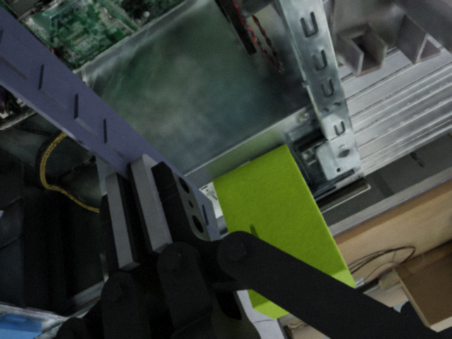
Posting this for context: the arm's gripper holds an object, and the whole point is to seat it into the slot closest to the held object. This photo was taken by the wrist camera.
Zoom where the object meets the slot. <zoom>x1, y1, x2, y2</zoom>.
<zoom>40, 70, 290, 320</zoom>
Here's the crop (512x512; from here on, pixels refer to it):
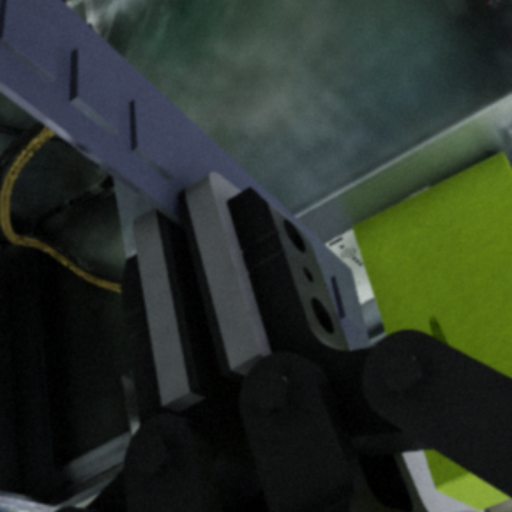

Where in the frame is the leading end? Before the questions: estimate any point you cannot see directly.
(361, 317)

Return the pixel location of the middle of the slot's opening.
(448, 366)

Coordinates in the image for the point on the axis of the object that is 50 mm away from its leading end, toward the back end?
(249, 221)

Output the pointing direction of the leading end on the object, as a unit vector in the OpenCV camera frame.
[0.43, 0.50, 0.75]

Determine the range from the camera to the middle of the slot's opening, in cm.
20.8 cm

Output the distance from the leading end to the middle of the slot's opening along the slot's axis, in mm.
21 mm

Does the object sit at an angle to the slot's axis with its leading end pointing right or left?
right

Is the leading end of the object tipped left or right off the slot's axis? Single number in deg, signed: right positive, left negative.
3

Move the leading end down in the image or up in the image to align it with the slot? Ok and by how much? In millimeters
down, 8 mm

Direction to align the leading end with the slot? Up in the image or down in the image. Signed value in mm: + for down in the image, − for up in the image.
8

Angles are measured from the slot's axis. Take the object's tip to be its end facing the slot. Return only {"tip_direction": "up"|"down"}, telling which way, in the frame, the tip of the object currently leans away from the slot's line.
{"tip_direction": "down"}

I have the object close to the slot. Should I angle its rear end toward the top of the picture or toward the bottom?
Bottom
